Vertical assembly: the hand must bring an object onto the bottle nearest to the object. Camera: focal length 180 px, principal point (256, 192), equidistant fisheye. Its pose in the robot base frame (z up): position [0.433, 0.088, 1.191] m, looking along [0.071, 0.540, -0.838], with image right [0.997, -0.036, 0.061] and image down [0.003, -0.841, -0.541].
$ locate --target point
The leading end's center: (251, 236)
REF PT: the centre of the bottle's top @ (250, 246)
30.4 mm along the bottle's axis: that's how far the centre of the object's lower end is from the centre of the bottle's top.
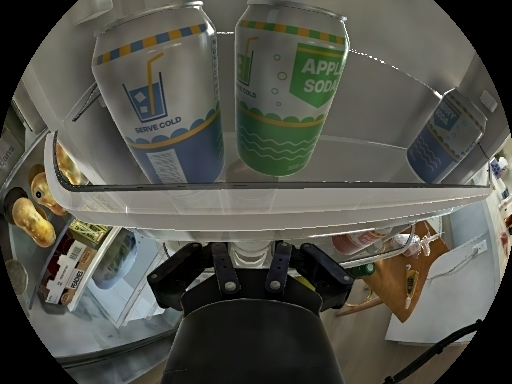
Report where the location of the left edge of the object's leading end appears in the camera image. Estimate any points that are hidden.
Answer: (230, 233)
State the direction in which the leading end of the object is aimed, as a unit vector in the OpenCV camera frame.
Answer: [-0.04, 0.55, 0.83]
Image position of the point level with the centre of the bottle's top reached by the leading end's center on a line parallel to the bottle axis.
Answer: (250, 244)
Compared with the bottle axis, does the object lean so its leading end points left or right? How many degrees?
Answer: Right, 1 deg
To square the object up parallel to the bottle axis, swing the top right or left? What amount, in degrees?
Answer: Right, 1 deg
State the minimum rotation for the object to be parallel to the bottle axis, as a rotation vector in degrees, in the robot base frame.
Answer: [1, 1, 0]
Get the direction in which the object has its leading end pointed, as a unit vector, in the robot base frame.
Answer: [0.02, -0.02, -1.00]
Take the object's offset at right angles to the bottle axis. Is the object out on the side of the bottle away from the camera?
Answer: Yes
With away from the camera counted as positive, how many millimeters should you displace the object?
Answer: -2.6 mm
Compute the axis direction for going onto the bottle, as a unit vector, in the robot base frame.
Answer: [0.00, 0.00, -1.00]
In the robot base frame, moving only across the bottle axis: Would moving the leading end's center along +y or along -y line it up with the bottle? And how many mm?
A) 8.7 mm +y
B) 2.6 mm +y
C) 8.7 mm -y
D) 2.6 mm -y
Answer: D
